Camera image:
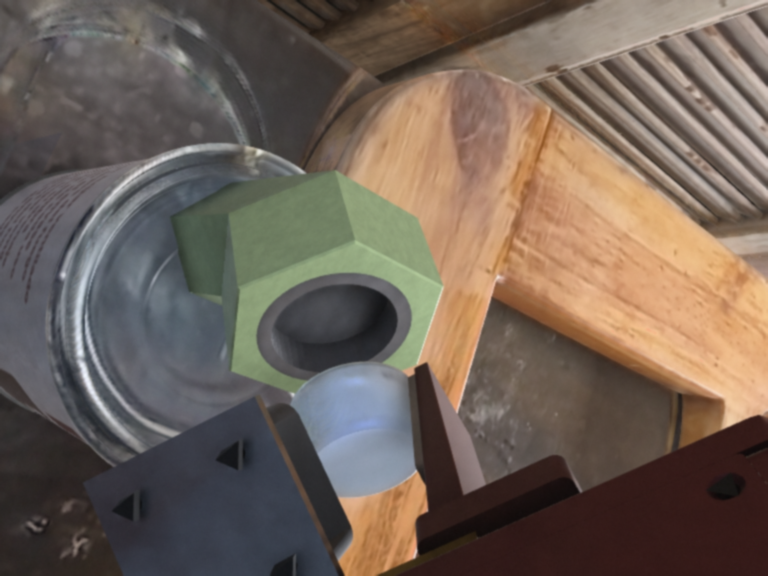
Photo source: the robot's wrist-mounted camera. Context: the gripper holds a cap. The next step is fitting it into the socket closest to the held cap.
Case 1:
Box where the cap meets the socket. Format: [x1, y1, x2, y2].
[180, 240, 490, 550]
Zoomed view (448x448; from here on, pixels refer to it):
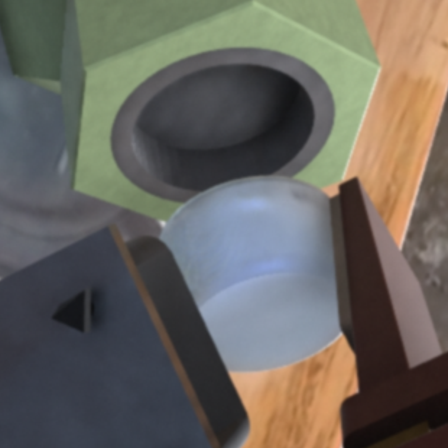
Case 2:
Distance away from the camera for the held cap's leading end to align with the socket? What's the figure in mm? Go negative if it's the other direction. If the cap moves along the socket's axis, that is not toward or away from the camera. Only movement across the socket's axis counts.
-5.4
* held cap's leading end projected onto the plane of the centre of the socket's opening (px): [229, 150]
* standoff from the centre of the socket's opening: 19.9 mm
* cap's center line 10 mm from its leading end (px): [260, 285]
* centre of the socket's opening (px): [224, 130]
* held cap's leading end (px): [249, 237]
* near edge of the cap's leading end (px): [235, 179]
